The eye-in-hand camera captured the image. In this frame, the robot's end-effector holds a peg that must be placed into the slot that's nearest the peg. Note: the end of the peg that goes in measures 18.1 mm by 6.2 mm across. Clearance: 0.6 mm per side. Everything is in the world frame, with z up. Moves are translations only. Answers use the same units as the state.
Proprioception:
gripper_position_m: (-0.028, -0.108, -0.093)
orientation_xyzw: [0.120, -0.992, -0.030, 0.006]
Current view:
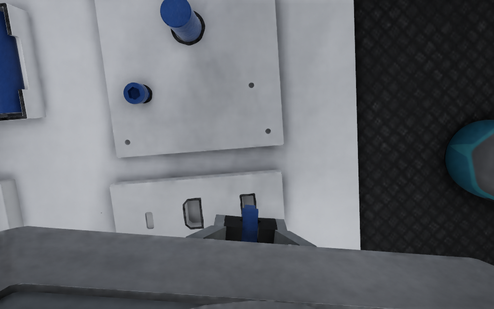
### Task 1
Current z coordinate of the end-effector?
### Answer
-0.093 m
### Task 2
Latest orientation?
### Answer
[0.120, -0.992, -0.030, 0.006]
